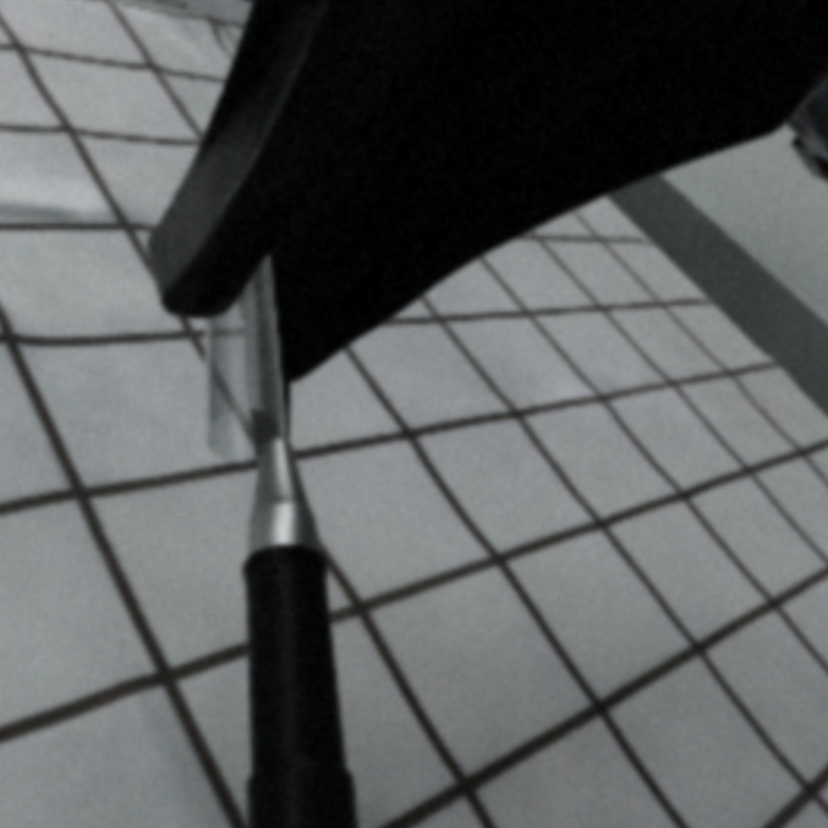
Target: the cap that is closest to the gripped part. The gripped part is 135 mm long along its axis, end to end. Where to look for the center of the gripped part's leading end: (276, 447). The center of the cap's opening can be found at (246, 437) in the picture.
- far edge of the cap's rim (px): (248, 461)
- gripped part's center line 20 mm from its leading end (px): (287, 607)
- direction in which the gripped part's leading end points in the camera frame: [-0.04, -0.79, 0.62]
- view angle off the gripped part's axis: 52 degrees
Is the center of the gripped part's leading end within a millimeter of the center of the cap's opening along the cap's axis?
no
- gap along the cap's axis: 6.8 mm
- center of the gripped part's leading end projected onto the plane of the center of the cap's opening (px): (273, 404)
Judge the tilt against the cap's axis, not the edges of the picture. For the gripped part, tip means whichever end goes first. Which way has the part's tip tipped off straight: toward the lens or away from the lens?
Toward the lens, by 4°.
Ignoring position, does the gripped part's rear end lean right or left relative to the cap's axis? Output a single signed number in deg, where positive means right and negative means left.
0
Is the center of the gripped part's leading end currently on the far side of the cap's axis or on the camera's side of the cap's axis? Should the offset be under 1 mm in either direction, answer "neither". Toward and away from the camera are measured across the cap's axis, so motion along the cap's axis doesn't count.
camera's side
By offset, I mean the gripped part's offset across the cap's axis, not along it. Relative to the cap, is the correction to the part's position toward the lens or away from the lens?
Away from the lens
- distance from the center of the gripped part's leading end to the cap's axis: 6.2 mm
